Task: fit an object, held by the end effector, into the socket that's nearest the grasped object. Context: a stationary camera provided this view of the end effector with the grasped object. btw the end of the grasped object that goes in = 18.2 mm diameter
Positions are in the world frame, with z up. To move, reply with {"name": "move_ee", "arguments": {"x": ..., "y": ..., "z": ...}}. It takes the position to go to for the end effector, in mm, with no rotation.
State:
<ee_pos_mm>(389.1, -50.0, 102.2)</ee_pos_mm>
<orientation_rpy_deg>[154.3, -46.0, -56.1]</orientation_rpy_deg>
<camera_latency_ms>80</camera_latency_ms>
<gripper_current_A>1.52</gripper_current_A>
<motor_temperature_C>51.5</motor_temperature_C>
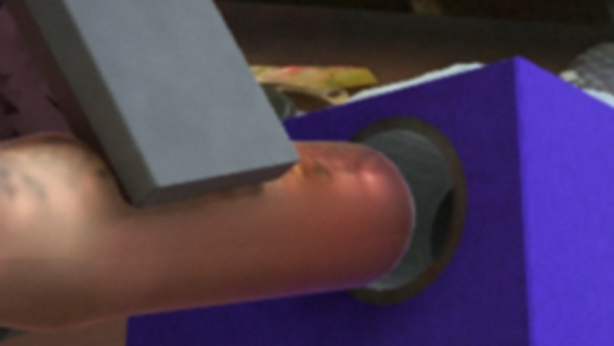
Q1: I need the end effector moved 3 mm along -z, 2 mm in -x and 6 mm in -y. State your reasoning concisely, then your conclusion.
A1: Now at (389.1, -50.0, 102.2)
Move by (-2.0, -6.0, -3.0)
x: 389.1 - 2.0 = 387.1
y: -50.0 - 6.0 = -56.0
z: 102.2 - 3.0 = 99.2
Answer: {"name": "move_ee", "arguments": {"x": 387.1, "y": -56.0, "z": 99.2}}
